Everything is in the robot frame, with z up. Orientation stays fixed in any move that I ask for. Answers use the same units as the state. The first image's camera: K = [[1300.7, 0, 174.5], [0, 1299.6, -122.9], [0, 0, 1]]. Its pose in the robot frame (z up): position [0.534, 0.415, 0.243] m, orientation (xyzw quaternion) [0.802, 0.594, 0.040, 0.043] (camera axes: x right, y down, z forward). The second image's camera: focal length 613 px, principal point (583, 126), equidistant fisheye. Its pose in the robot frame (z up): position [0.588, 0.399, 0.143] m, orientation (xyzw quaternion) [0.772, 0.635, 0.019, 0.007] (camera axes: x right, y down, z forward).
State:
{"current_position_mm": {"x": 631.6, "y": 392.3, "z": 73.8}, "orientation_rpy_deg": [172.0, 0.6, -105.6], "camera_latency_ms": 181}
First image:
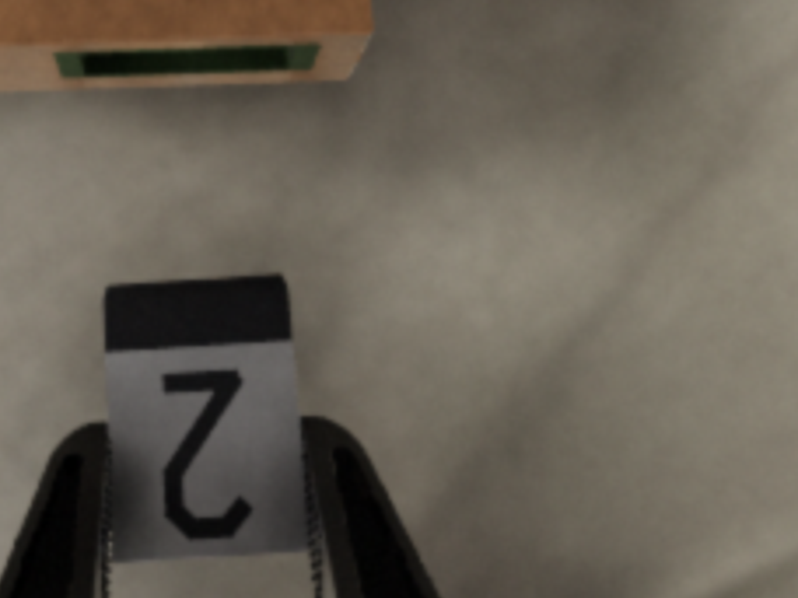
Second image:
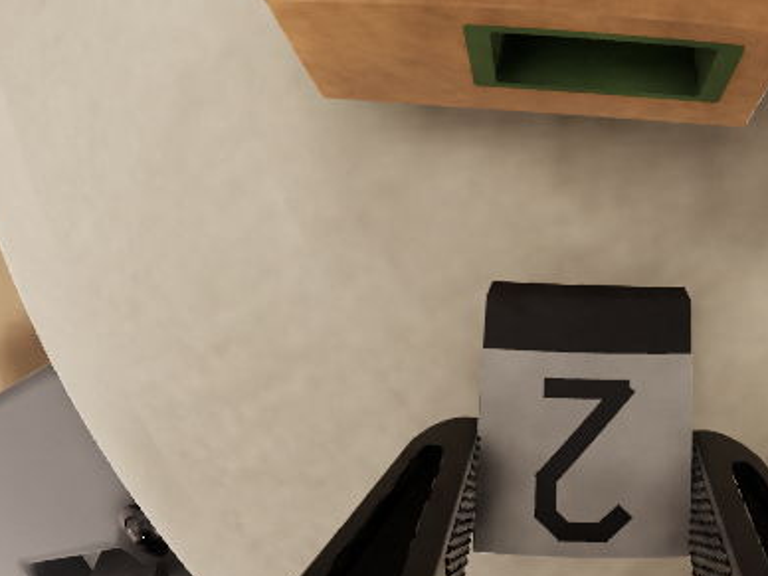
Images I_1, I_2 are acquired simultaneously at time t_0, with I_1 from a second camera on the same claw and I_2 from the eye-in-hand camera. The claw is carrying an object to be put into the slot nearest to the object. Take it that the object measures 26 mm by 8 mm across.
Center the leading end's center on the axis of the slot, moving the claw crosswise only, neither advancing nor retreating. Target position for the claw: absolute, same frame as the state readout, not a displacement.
{"x": 628.4, "y": 393.1, "z": 79.7}
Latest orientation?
[172.0, 0.6, -105.6]
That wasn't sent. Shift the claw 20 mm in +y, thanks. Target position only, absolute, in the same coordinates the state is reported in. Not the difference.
{"x": 631.6, "y": 412.3, "z": 73.8}
